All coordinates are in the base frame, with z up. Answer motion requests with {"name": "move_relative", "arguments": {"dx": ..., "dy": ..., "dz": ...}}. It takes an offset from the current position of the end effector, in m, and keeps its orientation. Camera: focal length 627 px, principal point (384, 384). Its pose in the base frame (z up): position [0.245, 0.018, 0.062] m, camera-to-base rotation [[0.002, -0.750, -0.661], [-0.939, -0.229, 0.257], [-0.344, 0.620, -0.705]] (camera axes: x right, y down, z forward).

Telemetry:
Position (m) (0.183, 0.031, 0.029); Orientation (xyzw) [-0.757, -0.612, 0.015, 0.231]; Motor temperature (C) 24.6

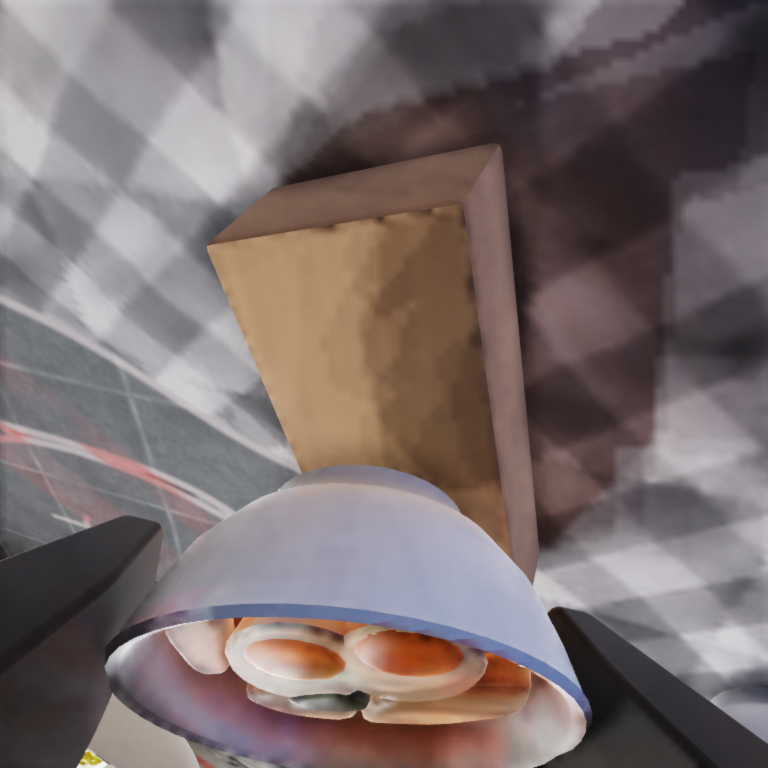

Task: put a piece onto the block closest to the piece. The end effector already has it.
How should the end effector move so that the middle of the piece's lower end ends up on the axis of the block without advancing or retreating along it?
{"name": "move_relative", "arguments": {"dx": 0.000, "dy": 0.000, "dz": 0.000}}
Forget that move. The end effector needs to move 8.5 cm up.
{"name": "move_relative", "arguments": {"dx": 0.000, "dy": 0.000, "dz": 0.085}}
